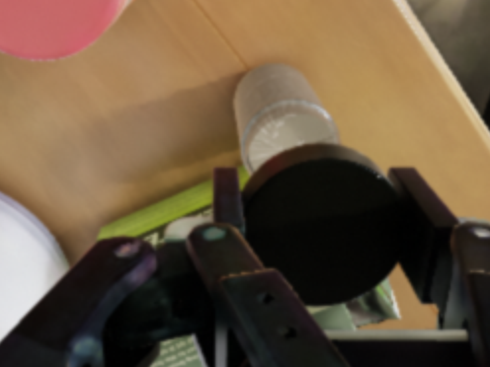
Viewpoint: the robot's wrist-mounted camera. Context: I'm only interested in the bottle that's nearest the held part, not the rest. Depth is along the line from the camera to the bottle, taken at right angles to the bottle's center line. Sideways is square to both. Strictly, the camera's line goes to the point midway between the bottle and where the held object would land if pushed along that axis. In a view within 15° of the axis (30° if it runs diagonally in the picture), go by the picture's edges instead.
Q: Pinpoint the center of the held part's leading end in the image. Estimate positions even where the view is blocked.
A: [314, 216]
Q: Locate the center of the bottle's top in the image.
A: [291, 150]
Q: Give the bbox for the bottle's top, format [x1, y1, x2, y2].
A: [248, 108, 335, 189]
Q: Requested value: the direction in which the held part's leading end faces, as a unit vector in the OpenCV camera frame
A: [0.01, -0.39, 0.92]
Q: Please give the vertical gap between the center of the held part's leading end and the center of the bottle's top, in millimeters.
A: 83.9 mm
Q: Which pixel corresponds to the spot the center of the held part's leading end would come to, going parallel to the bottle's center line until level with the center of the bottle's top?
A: [280, 124]
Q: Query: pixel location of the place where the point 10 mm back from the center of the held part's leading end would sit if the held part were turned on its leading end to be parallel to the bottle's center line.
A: [321, 234]
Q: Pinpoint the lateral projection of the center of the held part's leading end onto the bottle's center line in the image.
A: [330, 252]
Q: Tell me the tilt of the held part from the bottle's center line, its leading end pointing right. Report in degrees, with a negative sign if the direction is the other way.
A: 0
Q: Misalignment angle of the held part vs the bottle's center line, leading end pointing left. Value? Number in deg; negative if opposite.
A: 0
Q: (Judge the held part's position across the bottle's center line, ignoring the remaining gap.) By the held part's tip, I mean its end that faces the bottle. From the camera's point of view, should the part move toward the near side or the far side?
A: Toward the far side.
